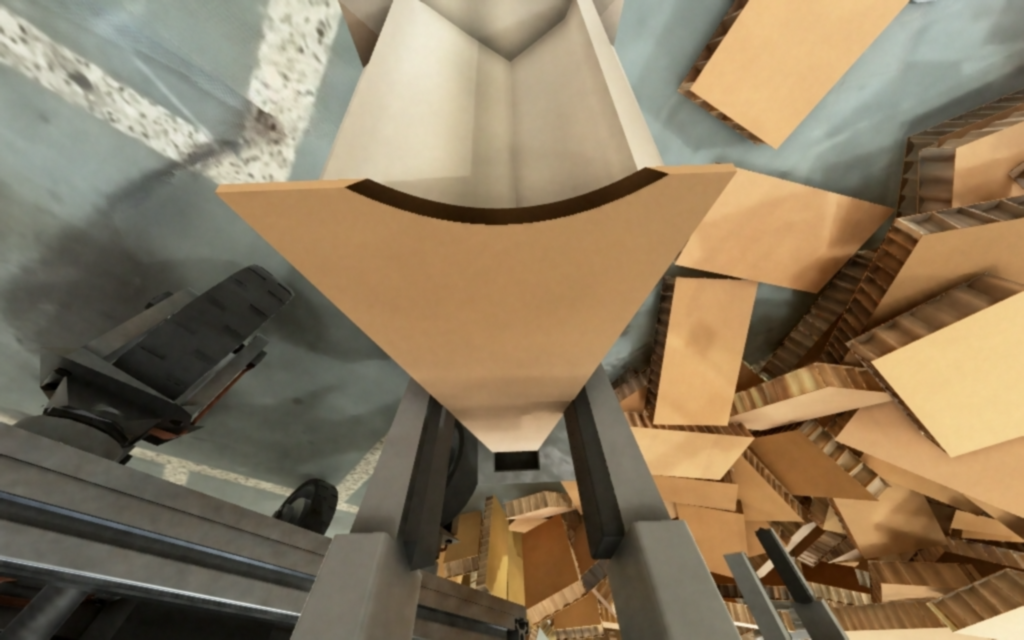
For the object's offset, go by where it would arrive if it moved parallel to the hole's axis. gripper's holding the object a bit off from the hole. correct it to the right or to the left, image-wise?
to the right
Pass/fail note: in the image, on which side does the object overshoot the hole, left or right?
Left
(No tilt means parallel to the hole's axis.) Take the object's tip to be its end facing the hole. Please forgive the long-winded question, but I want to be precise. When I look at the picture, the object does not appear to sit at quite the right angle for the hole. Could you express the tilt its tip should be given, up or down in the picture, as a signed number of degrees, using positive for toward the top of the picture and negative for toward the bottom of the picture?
+4.6°
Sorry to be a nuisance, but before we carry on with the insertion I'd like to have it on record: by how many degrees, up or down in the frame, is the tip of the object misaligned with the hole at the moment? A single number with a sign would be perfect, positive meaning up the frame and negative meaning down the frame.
-4.6°
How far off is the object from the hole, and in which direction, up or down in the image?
9.9 mm up
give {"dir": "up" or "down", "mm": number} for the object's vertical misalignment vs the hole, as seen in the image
{"dir": "up", "mm": 9.9}
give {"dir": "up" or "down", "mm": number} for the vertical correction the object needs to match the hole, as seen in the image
{"dir": "down", "mm": 9.9}
